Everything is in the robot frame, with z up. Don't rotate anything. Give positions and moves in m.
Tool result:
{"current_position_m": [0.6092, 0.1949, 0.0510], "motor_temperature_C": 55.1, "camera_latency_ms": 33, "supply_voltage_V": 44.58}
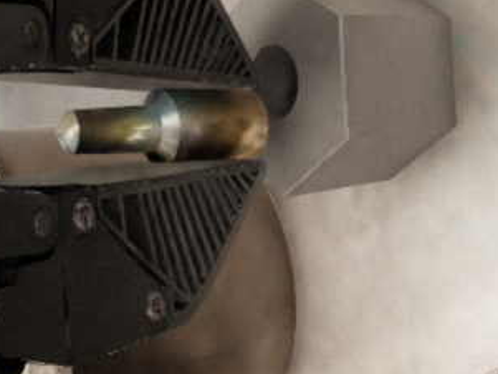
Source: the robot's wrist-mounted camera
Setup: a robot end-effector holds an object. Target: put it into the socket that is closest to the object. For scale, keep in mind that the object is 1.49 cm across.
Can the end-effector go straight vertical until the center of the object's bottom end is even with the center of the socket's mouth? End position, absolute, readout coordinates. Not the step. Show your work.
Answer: Now at [0.6092, 0.1949, 0.0510]
Move by [0.0000, 0.0000, -0.0061]
x: 0.6092 + 0.0000 = 0.6092
y: 0.1949 + 0.0000 = 0.1949
z: 0.0510 - 0.0061 = 0.0449
Answer: [0.6092, 0.1949, 0.0449]
